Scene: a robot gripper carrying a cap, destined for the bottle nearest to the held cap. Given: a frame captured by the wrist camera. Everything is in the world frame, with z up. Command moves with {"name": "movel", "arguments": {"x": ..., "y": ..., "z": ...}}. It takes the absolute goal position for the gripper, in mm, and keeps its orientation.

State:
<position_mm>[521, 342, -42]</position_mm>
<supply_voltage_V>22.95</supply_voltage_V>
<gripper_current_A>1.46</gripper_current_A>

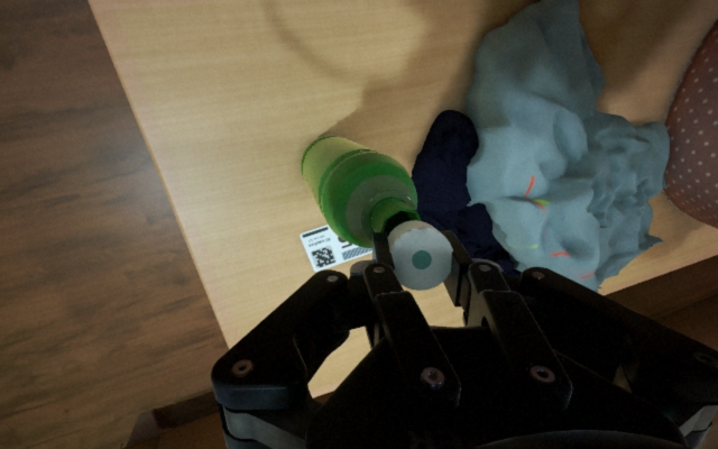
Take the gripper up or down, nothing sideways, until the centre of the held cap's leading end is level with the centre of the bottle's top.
{"name": "movel", "arguments": {"x": 521, "y": 342, "z": -49}}
